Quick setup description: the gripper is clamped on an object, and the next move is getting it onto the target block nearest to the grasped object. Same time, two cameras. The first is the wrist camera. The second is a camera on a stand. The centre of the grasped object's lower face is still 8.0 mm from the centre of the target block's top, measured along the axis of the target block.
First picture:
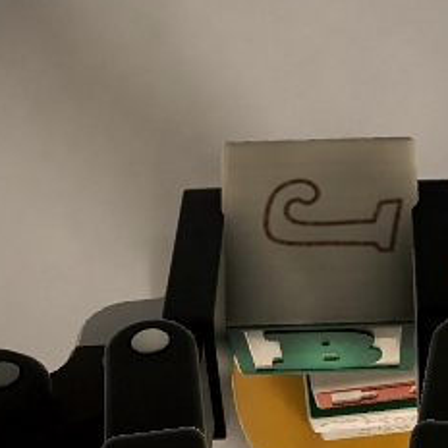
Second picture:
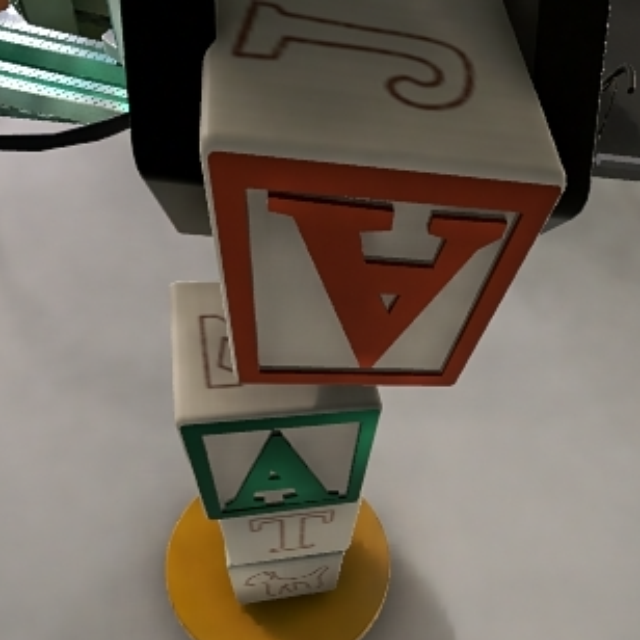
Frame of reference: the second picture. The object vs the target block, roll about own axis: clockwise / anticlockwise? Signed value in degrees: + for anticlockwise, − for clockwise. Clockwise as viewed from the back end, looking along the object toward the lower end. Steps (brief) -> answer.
Across its lower end, its midline runs from (234, 296) to (440, 306)
Matched to the target block, that would run from (235, 304) to (438, 298)
So it's rolled about 6° clockwise
Answer: -6
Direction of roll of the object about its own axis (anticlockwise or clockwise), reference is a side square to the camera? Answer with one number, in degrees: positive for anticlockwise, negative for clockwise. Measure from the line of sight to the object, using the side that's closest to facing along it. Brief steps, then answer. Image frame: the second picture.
Across its lower end, its midline runs from (234, 296) to (440, 306)
Square to the camera, that would run from (237, 280) to (441, 321)
So it's rolled about 11° anticlockwise
Answer: 11
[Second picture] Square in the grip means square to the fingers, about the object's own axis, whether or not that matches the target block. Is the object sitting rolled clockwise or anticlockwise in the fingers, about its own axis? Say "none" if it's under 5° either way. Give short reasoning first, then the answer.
Across its lower end, its midline runs from (234, 296) to (440, 306)
Square in the fingers, that would run from (234, 296) to (440, 305)
So it's rolled about 0°
Answer: none
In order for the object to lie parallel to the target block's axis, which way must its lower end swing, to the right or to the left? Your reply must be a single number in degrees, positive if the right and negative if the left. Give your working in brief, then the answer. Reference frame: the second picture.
Lower end at (341, 301)
30 mm back along its center line: (379, 50)
If it were straight, that would be at (371, 27)
The difference has a component of 6.2 px to the right
At about 11.03 px/mm, that's 6.2 / 11.03 = 0.6 mm
Its back end leans asin(0.6 / 30) = 1° that way, so its lower end points to the left
Answer: 1
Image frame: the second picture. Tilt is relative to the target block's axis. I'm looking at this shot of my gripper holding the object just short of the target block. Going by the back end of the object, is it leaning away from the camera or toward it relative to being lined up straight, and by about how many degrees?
Toward the camera, 8°
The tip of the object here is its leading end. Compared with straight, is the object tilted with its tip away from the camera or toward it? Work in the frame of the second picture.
It's tilted with its tip away from the camera.
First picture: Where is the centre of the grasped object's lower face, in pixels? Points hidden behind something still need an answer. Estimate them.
(326, 290)
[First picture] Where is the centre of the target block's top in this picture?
(385, 299)
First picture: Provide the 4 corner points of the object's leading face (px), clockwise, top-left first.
(239, 211), (410, 206), (417, 372), (239, 377)
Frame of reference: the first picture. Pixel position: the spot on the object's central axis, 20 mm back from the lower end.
(322, 250)
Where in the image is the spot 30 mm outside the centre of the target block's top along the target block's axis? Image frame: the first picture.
(389, 266)
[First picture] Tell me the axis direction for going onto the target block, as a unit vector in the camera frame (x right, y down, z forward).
[0.01, 0.20, 0.98]
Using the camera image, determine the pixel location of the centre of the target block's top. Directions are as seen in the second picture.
(271, 339)
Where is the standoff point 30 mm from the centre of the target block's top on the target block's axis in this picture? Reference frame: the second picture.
(261, 114)
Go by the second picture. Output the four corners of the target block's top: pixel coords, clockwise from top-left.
(167, 277), (346, 274), (386, 407), (172, 424)
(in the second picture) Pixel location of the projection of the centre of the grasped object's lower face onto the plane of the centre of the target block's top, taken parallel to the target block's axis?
(337, 343)
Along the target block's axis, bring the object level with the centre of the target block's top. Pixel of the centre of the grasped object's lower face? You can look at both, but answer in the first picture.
(327, 298)
